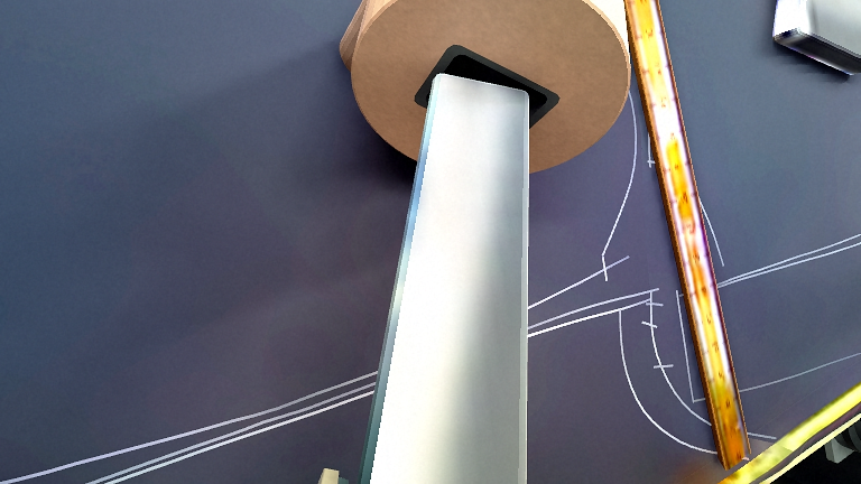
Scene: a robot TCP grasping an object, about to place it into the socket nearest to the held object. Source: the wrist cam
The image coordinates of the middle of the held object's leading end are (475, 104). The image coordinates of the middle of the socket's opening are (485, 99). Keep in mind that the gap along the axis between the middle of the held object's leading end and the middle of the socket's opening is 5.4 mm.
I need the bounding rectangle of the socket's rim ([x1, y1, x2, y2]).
[422, 51, 550, 138]
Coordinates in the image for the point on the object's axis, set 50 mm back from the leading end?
(467, 190)
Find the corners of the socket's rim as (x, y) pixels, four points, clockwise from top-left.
(458, 51), (550, 97), (507, 138), (422, 101)
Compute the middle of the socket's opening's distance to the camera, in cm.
22.9 cm
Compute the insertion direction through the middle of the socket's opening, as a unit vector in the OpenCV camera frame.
[0.11, -0.88, 0.46]
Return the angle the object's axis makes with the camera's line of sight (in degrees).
39°
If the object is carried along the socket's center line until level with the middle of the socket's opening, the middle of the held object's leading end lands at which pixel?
(476, 95)
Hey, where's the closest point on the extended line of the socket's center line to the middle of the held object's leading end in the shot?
(484, 108)
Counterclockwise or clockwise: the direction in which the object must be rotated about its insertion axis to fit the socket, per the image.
clockwise
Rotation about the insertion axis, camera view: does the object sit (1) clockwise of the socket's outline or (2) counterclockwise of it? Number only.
2
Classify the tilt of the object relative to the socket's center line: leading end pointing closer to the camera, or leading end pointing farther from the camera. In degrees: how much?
Farther, 8°
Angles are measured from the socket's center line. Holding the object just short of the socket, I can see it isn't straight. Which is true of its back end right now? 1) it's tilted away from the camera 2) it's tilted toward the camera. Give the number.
2
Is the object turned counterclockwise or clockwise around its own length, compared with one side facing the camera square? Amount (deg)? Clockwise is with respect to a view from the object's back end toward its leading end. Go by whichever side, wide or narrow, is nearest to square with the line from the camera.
Clockwise, 8°
